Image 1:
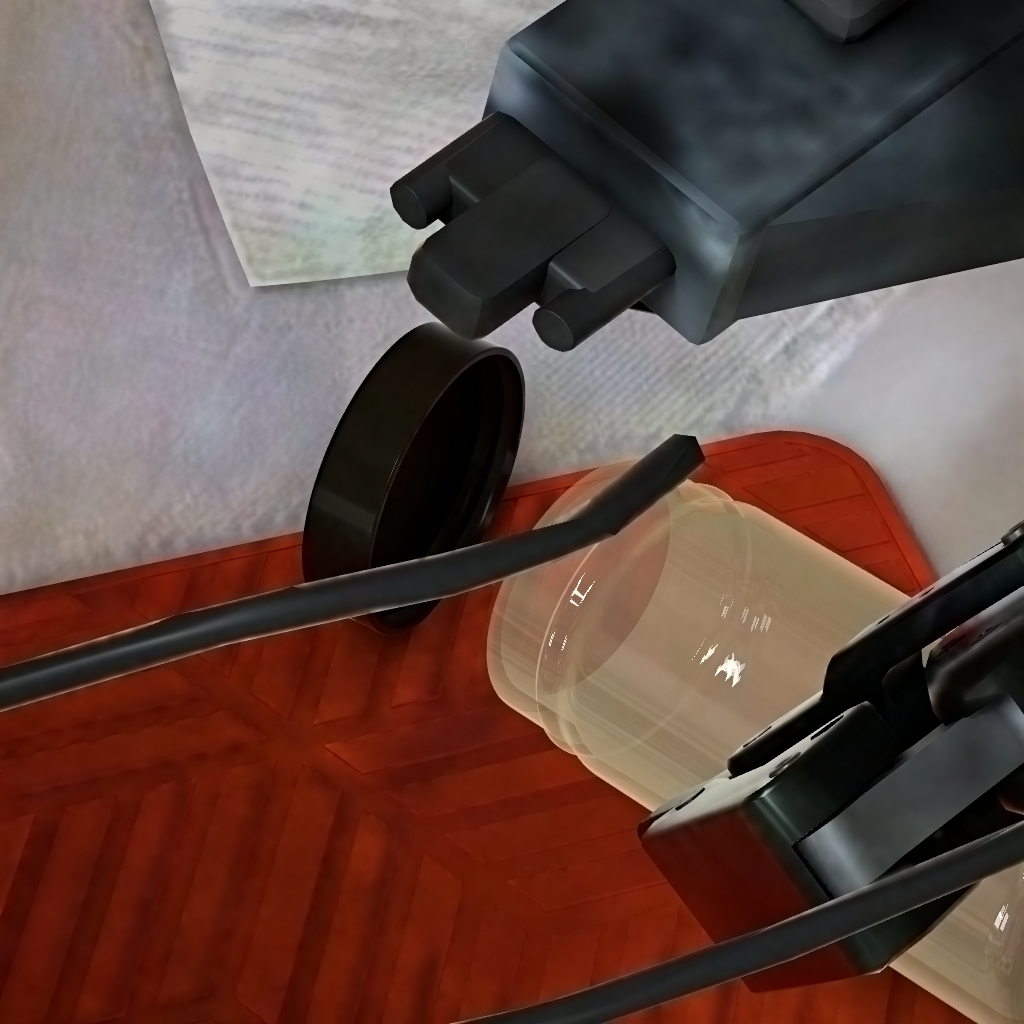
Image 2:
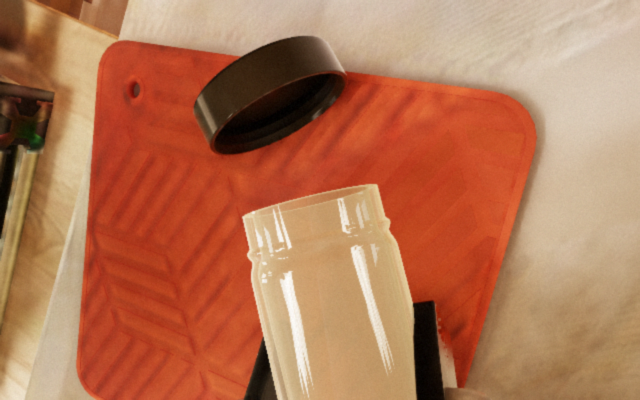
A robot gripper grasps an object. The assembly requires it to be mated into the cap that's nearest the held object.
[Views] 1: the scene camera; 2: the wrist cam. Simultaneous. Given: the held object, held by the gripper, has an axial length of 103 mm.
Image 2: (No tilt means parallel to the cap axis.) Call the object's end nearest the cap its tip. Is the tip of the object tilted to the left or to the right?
The tip is tilted to the right.
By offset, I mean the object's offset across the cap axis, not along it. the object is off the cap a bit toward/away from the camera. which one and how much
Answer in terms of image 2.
away, 2.8 mm
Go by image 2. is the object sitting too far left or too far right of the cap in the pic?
too far left
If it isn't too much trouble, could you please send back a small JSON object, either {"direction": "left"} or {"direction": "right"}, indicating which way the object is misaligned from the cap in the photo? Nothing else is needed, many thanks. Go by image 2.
{"direction": "left"}
